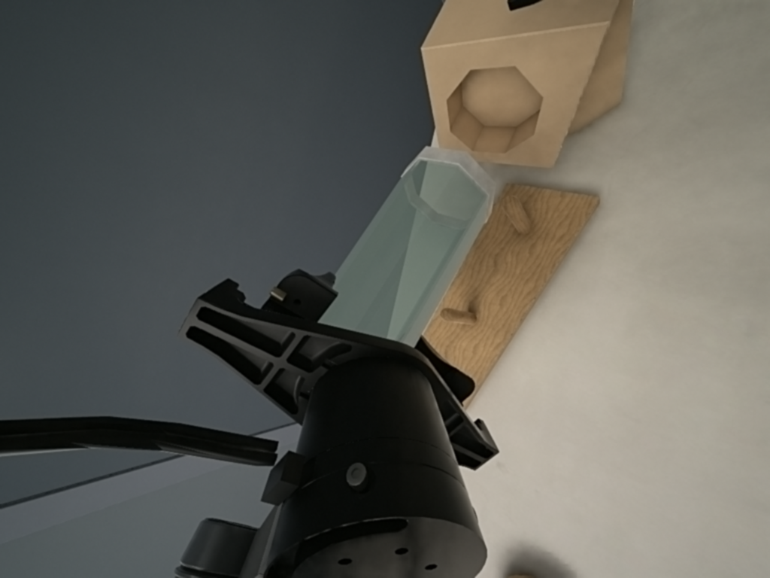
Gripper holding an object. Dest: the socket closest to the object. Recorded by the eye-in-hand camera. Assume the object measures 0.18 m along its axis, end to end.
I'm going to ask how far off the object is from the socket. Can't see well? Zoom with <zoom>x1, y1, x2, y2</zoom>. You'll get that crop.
<zoom>260, 0, 710, 450</zoom>
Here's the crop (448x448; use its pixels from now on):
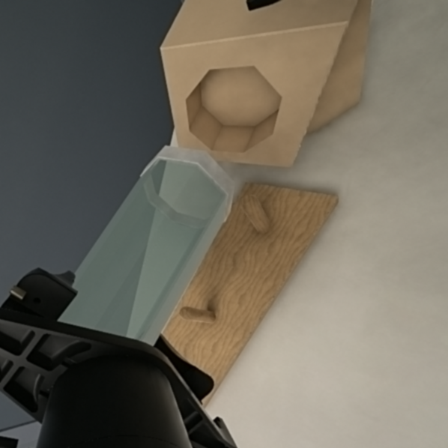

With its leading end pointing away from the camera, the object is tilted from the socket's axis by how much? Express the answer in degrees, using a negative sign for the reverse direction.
5

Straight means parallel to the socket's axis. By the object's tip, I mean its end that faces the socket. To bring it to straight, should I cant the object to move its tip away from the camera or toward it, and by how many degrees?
Tip toward the camera, 5°

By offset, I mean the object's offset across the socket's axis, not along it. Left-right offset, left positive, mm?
6 mm

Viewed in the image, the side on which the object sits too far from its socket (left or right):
Left

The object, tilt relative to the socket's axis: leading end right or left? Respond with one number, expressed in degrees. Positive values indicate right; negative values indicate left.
6
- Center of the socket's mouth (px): (228, 116)
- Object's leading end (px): (188, 188)
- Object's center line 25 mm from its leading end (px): (174, 210)
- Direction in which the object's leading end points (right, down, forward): [0.52, -0.83, 0.18]
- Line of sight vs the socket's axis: 43°
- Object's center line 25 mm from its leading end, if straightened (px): (176, 212)
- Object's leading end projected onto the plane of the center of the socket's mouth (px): (222, 114)
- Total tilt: 8°
